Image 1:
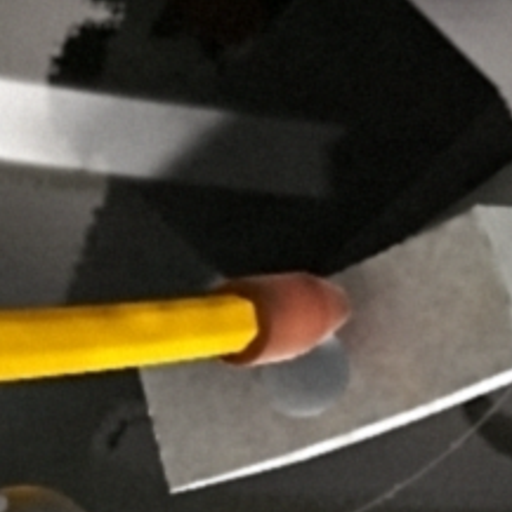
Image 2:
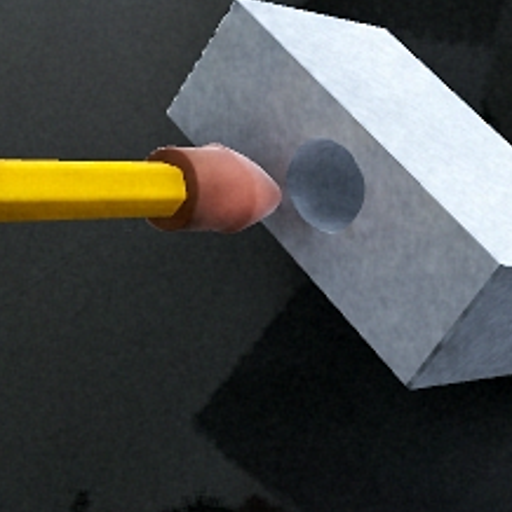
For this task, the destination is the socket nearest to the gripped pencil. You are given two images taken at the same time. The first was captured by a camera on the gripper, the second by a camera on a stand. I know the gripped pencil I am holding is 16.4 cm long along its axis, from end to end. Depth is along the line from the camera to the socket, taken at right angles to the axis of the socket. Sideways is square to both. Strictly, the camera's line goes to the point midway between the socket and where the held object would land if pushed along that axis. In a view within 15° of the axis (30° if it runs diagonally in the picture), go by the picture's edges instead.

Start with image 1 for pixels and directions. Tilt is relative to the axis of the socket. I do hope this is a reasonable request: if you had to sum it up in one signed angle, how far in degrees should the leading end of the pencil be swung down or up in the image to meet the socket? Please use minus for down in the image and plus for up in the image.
-2°

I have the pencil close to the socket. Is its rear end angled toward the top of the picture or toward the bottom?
Bottom

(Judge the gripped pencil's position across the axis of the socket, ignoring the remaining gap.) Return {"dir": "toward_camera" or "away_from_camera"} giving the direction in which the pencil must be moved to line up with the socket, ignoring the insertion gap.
{"dir": "away_from_camera"}

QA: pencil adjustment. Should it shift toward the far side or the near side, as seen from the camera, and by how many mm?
Far side, 5.8 mm

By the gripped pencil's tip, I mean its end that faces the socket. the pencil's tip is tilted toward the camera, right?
yes

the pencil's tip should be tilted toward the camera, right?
no

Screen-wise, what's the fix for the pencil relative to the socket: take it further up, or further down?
Take it further down on the screen.

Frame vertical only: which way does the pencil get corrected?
Toward the bottom

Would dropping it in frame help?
Yes
